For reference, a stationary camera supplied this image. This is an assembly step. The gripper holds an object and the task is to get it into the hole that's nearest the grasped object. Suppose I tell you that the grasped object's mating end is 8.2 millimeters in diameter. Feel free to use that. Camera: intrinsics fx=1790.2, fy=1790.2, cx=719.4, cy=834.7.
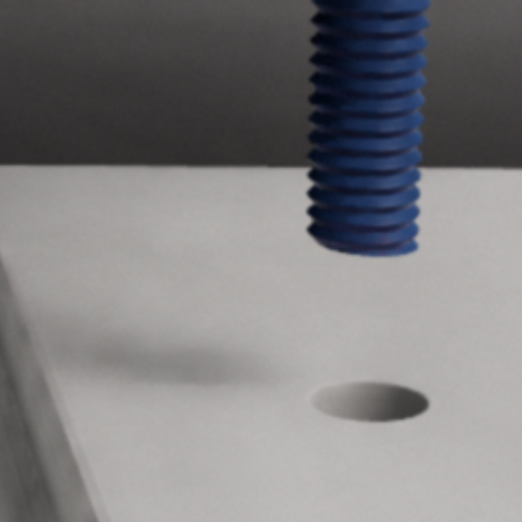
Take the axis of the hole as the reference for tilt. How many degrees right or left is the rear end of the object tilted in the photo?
2° right.

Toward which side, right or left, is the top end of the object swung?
right

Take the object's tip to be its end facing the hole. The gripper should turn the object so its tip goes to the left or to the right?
So the tip goes to the right.
